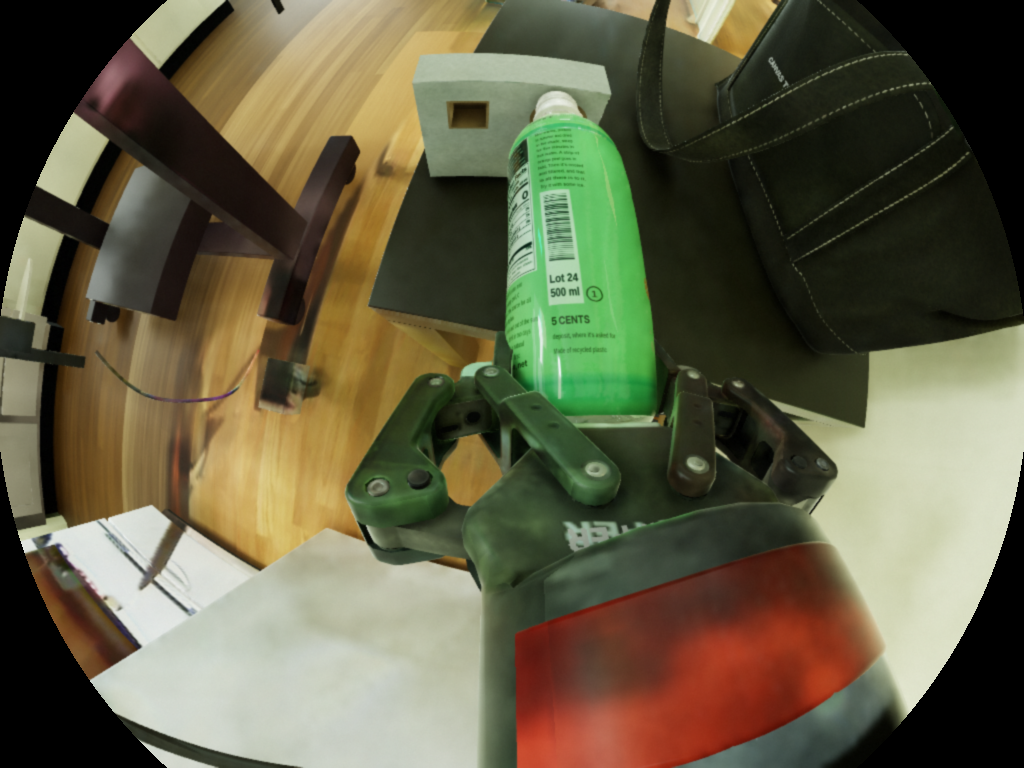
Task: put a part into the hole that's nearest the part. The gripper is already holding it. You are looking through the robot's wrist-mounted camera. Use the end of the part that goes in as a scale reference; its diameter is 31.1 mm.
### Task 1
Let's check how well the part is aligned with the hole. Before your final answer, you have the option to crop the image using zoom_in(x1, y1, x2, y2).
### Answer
zoom_in(430, 10, 640, 220)
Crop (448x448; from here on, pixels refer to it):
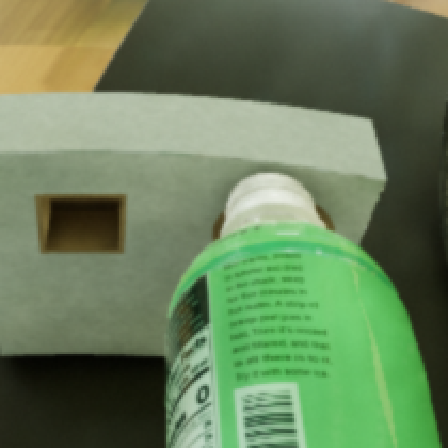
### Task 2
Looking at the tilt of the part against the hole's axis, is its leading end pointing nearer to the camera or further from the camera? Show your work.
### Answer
If it were straight, the part would be seen about 41° from end-on
It's seen about 36° from end-on
Its rear end leans 41 - 36 = 5° nearer to the camera, so its leading end points further from the camera
=> further
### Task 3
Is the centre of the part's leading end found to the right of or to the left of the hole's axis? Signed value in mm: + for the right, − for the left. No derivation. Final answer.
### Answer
-0.5
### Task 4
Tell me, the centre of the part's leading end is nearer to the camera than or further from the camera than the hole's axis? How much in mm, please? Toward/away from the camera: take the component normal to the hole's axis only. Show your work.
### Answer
Leading end at (268, 202), hole at (273, 235)
Gap along the axis ≈ 1.8 mm
Pushed straight in, it lands at (268, 198)
Its miss has a component of 36.8 px nearer to the camera
Scale that way ≈ 2.08 px/mm
Offset = 36.8 / 2.08 = 17.7 mm
=> nearer, 17.7 mm
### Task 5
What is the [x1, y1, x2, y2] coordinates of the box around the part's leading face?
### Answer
[228, 172, 308, 230]
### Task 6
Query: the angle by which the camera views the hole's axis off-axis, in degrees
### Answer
44 degrees
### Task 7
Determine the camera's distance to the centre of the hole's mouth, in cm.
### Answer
27.7 cm
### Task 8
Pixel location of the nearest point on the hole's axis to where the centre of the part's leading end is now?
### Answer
(274, 238)
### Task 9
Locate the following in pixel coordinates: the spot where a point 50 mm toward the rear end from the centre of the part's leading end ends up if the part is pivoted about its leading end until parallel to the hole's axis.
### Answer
(279, 312)
